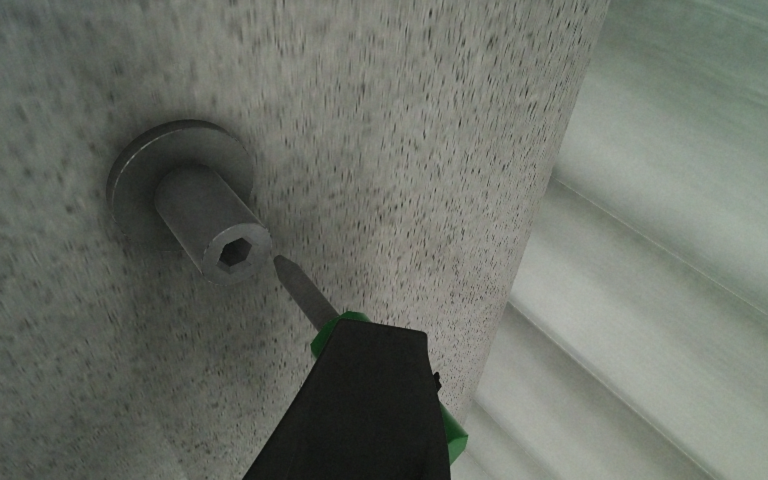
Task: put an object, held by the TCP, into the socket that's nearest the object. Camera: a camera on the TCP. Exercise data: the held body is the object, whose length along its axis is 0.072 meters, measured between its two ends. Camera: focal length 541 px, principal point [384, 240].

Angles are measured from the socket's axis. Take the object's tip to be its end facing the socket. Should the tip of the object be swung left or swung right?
It should be swung left.
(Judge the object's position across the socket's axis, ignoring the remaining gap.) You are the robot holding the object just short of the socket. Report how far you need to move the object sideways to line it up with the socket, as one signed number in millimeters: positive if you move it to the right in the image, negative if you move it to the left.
-8.0 mm
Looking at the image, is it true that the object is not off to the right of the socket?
No
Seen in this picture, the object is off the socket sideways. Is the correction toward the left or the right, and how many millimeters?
Toward the left, 8.0 mm
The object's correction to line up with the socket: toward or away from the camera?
Toward
